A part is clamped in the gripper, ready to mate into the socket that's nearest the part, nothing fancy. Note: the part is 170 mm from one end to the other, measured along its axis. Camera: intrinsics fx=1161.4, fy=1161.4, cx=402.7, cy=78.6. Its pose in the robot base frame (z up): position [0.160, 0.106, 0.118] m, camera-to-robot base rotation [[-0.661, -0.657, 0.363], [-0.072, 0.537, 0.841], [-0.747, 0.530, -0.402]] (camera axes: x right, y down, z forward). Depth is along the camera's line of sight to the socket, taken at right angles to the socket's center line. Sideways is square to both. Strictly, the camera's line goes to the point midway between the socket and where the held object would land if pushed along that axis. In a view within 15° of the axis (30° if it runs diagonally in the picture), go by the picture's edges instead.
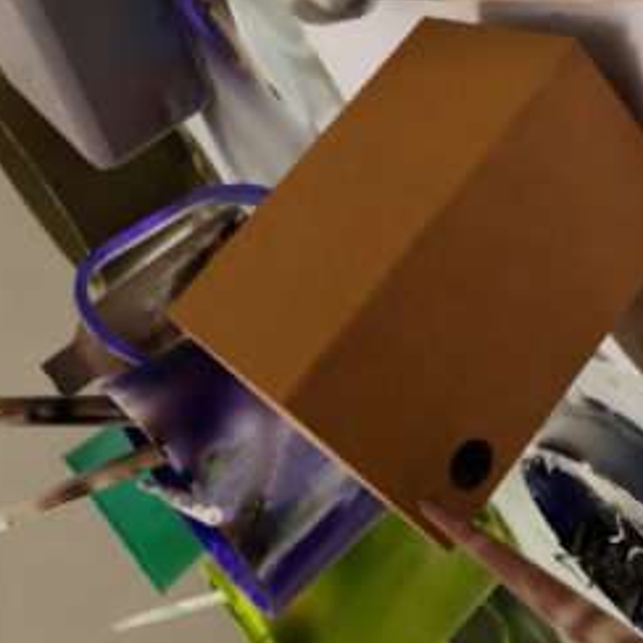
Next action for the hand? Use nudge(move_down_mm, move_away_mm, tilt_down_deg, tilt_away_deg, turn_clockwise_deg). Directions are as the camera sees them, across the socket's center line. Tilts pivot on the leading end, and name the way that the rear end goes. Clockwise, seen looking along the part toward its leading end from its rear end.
nudge(-8.7, 5.9, 1, 12, 0)

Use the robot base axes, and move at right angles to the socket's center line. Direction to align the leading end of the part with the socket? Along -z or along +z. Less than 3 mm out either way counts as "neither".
-z

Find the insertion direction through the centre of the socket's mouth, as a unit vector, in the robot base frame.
[0.74, 0.67, 0.00]

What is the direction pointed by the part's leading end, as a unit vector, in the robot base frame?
[0.60, 0.80, -0.06]
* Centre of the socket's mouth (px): x=471, y=464
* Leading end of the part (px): x=423, y=500
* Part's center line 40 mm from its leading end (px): x=563, y=607
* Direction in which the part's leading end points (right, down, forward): [-0.41, 0.00, 0.91]
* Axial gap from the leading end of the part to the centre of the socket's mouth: 1.5 mm
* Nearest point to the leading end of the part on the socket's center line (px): x=477, y=468
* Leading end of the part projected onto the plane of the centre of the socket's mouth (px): x=418, y=496
